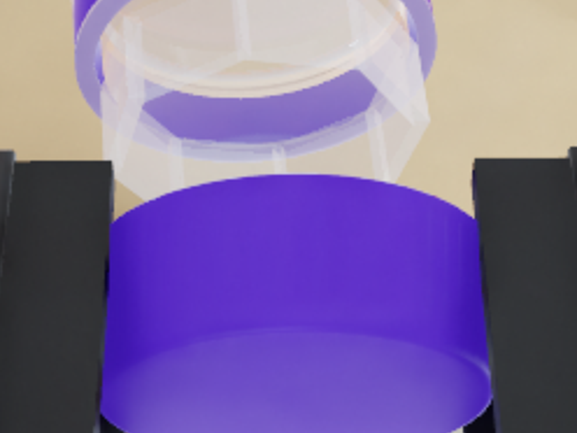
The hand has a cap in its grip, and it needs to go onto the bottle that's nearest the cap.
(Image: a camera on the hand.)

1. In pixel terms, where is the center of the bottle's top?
(266, 146)
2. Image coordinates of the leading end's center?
(293, 264)
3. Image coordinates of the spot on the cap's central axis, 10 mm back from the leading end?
(295, 381)
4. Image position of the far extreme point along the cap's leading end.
(302, 340)
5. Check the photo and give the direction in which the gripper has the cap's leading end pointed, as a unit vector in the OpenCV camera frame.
[-0.03, -0.89, 0.46]
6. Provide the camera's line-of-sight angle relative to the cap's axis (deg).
66 deg
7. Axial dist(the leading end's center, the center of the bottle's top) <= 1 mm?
no
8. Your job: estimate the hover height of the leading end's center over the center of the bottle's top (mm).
11 mm
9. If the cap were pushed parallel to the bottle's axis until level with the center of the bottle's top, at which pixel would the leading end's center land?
(281, 151)
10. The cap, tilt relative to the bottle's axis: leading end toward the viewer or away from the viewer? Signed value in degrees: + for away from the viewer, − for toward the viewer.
-5
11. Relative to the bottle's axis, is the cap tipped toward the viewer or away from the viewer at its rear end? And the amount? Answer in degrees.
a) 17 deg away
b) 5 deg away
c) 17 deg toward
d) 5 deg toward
b
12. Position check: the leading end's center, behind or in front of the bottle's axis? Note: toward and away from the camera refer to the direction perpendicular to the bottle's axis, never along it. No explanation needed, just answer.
behind
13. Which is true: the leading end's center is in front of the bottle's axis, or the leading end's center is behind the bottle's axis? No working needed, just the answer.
behind
